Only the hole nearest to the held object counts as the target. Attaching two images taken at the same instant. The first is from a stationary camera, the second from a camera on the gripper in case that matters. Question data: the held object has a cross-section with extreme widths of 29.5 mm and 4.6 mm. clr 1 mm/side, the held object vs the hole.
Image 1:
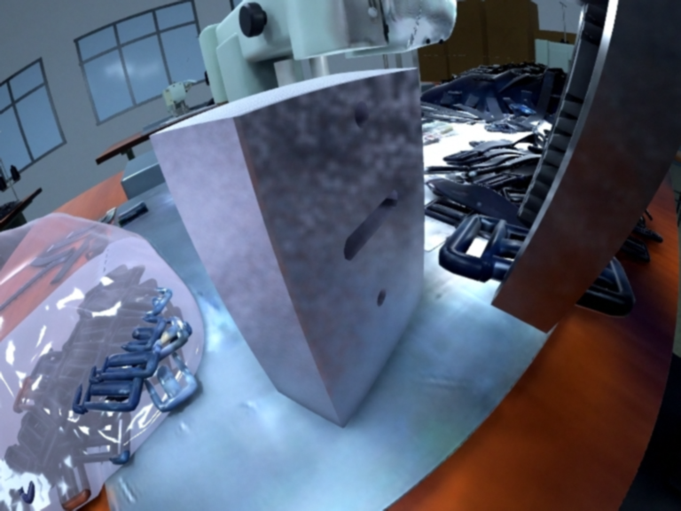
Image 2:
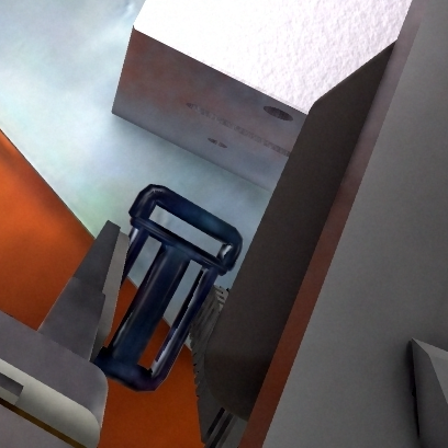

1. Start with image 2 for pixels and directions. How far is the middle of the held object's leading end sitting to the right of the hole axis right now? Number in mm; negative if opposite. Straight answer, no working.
-1.8
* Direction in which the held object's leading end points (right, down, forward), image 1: [-0.81, -0.26, 0.53]
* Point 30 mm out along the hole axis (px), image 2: [192, 241]
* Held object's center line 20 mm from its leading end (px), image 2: [159, 282]
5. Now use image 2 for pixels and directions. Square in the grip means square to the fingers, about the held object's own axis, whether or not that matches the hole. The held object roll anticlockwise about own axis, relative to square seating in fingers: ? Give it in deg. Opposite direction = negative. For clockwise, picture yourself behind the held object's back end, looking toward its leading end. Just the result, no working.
-11.5
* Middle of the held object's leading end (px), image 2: [199, 206]
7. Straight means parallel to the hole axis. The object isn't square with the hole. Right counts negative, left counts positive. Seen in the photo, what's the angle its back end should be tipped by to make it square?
-3.1°
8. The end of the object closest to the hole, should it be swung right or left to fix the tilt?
It should be swung left.
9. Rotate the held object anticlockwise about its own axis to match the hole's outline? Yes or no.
Yes
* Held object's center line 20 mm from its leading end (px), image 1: [535, 257]
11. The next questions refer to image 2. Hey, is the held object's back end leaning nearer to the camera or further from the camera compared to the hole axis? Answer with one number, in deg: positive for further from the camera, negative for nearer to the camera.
+0.1
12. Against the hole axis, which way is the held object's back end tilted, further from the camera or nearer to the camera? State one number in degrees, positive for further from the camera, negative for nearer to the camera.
+0.1
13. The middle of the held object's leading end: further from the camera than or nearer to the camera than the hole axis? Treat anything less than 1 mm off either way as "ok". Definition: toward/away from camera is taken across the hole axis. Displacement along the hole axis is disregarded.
Nearer
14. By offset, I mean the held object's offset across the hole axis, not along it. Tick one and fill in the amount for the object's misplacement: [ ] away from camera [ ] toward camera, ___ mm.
Toward camera, 2.3 mm
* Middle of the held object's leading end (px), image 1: [453, 235]
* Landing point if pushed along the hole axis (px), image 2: [236, 126]
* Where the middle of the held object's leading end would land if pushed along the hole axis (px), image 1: [370, 219]
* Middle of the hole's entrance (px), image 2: [242, 131]
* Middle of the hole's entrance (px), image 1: [374, 221]
